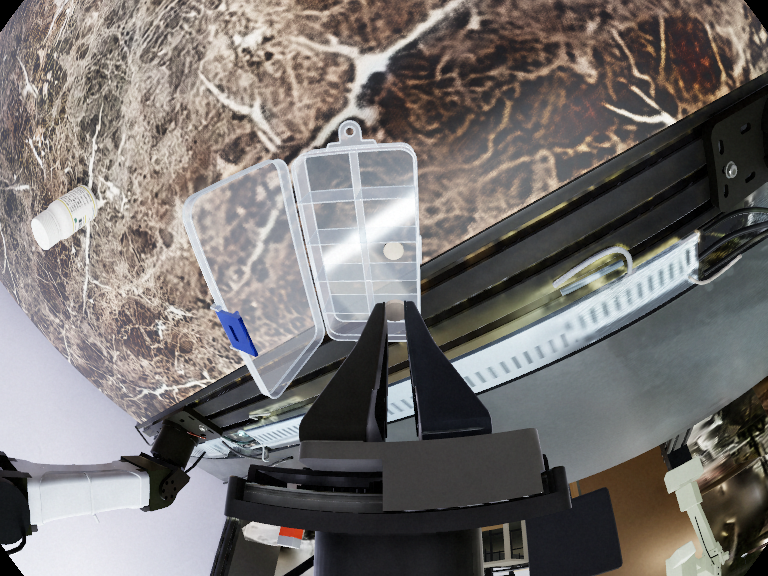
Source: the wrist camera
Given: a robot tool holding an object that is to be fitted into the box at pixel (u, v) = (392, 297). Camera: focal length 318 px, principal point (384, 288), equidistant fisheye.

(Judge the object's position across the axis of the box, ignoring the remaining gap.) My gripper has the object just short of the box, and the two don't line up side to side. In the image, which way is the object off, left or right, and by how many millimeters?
Right, 1.7 mm
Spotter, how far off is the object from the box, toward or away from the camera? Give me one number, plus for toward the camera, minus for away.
+18.4 mm
